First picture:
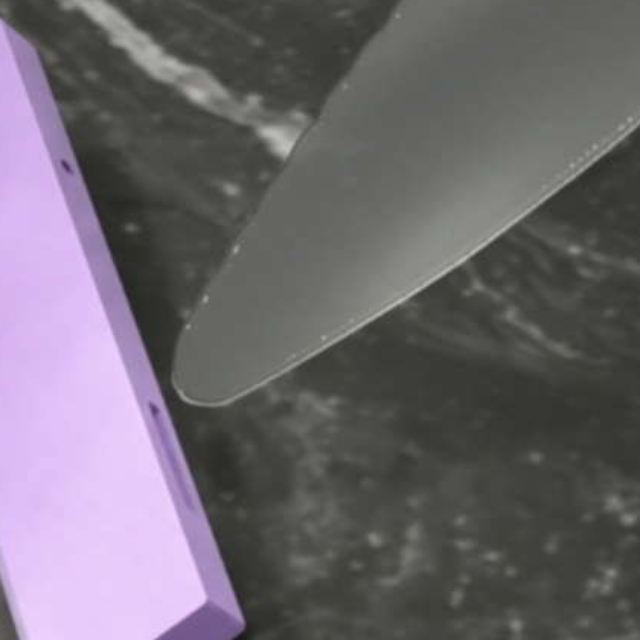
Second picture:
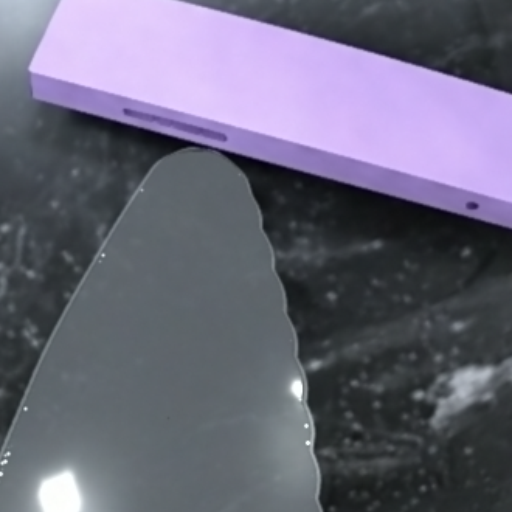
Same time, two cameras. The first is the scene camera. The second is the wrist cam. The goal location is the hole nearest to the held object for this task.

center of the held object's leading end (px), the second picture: (203, 147)
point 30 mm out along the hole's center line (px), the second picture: (135, 245)
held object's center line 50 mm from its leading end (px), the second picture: (173, 381)
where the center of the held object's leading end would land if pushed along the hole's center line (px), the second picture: (210, 124)

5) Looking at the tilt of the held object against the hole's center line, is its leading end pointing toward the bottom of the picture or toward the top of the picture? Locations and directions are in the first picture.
down

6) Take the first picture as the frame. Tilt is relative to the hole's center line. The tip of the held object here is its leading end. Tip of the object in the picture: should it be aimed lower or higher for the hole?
higher
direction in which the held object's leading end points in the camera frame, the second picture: [0.13, -0.83, 0.55]
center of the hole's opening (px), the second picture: (174, 124)
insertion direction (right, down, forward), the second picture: [0.27, -0.80, 0.53]

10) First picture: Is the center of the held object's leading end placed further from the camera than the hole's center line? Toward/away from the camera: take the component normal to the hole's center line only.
yes

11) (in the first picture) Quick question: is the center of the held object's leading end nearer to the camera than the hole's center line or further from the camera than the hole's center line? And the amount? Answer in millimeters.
further, 3 mm
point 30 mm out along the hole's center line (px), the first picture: (323, 345)

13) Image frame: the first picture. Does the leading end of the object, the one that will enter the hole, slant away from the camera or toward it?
toward

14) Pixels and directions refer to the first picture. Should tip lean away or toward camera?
away
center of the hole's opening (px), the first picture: (171, 456)

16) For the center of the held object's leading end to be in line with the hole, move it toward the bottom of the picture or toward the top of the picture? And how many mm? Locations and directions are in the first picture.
down, 8 mm

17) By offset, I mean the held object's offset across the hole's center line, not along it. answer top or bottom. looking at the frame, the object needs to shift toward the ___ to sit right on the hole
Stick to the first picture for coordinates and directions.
bottom
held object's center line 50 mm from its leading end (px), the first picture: (413, 172)
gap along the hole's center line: 6 mm
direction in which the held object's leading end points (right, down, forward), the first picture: [-0.73, 0.66, 0.18]
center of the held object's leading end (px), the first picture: (175, 390)
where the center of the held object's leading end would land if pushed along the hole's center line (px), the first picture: (145, 412)
